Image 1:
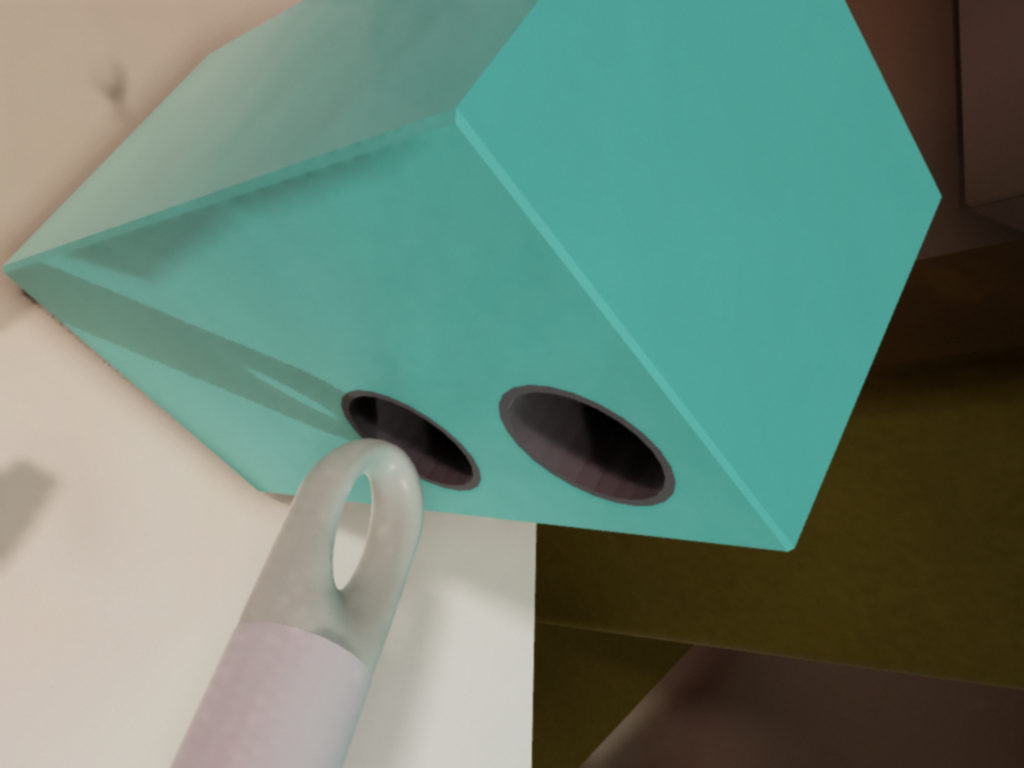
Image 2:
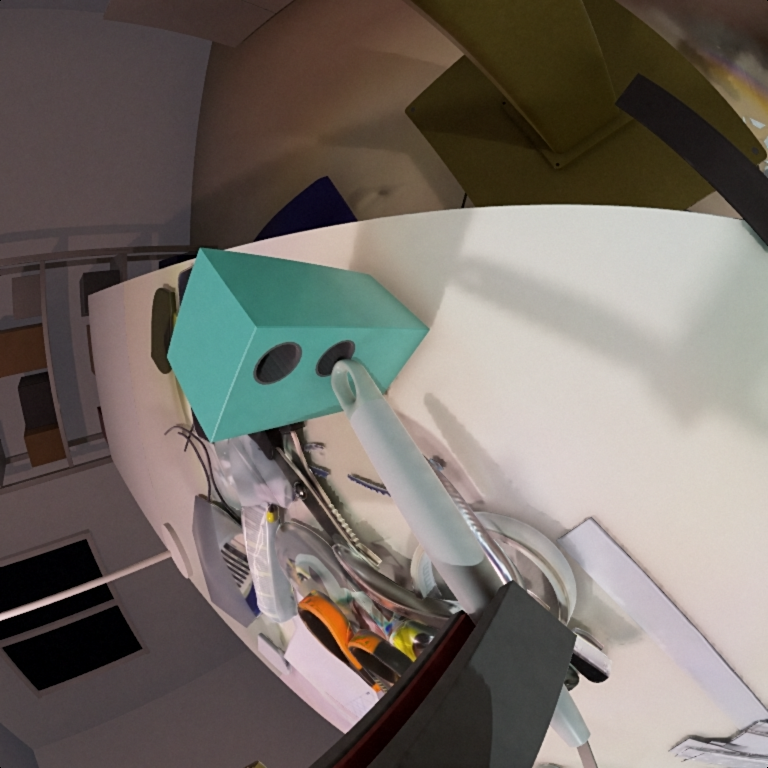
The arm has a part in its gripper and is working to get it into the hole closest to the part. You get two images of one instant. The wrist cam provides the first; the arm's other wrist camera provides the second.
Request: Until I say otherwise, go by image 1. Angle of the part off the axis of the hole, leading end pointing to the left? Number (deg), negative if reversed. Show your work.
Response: Leading end at (385,449)
30 mm back along its center line: (280,714)
If it were straight, that would be at (217,702)
The difference has a component of 57.9 px to the right
At about 10.99 px/mm, that's 57.9 / 10.99 = 5.3 mm
Its back end leans asin(5.3 / 30) = 10° that way, so its leading end points to the left
Answer: 10
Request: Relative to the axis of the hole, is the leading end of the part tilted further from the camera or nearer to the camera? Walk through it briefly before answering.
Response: If it were straight, the part would be seen about 70° from end-on
It's seen about 57° from end-on
Its back end leans 70 - 57 = 13° nearer to the camera, so its leading end points further from the camera
Answer: further
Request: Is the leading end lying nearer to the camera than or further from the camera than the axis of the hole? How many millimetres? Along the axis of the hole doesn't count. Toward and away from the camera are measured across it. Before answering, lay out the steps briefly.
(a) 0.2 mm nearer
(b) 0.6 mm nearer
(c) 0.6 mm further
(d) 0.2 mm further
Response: Image 1: leading end at (385,449), hole at (410,442)
Image 2: leading end at (340,364), hole at (335,358)
Let g be the gap along the axis, d the offset away from image 1's camera, and s the offset to the right in image 1
s ≈ -1.7 mm
In image 1 it looks 2.0 mm out along the axis: 0.93 g + 0.36 d = 2.0
In image 2 it looks -0.2 mm across the axis (right is positive): 0.89 d + 0.45 s = -0.2
Solving: g = 1.9 mm, d = 0.6 mm
Answer: c
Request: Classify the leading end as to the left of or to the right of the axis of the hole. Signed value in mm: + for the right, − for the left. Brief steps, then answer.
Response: Leading end at (385,449), hole at (410,442)
Gap along the axis ≈ 2.0 mm
Pushed straight in, it lands at (395,435)
Its miss has a component of 16.3 px to the left
Scale that way ≈ 9.33 px/mm
Offset = 16.3 / 9.33 = 1.7 mm
Answer: -1.7
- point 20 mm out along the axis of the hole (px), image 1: (305,601)
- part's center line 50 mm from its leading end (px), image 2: (408,478)
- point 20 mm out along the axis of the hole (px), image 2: (370,398)
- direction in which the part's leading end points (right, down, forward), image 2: [-0.45, -0.66, 0.60]
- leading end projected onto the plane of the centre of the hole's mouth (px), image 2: (336,361)
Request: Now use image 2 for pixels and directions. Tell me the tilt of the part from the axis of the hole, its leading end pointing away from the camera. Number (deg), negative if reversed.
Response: 15
